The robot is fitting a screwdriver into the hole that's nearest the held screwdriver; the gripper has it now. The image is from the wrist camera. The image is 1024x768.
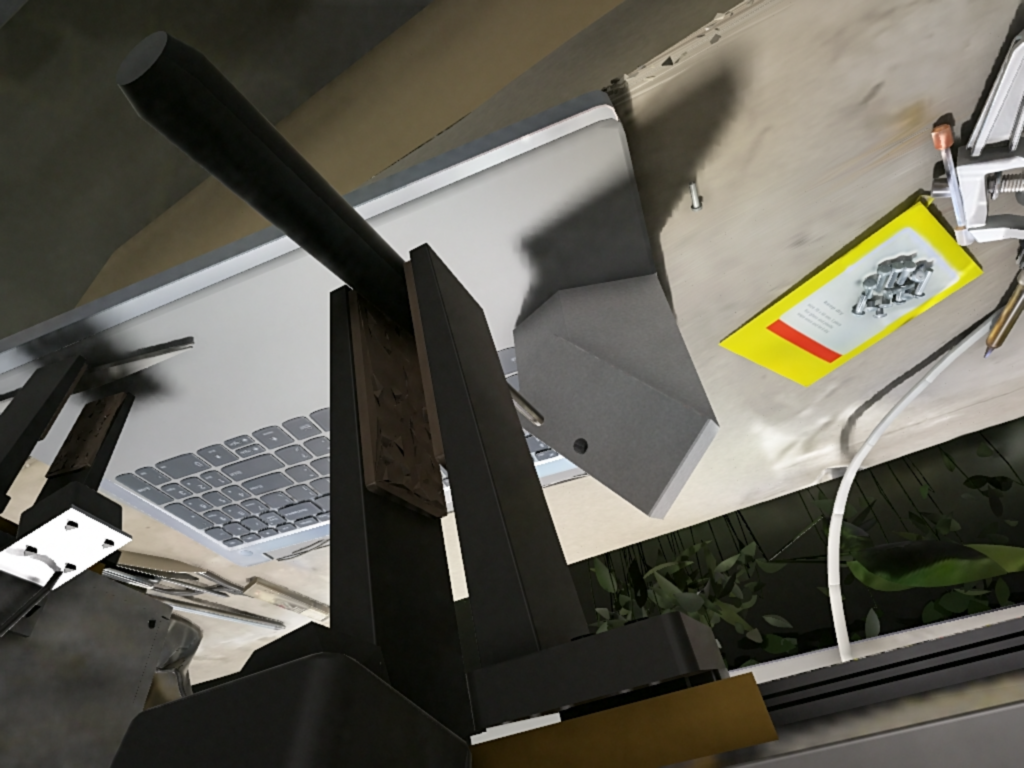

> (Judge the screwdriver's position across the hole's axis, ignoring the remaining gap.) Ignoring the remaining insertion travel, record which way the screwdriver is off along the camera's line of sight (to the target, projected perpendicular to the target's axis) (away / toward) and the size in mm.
Away, 7 mm

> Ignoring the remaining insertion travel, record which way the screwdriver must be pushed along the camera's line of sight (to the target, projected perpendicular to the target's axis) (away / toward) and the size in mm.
Toward, 7 mm

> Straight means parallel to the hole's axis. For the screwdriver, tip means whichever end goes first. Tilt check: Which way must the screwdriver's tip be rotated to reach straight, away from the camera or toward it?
The tip must be rotated 3° toward the camera.

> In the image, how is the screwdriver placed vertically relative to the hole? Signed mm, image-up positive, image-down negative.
+2 mm

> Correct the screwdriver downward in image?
Yes

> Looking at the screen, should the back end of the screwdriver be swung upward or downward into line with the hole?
downward
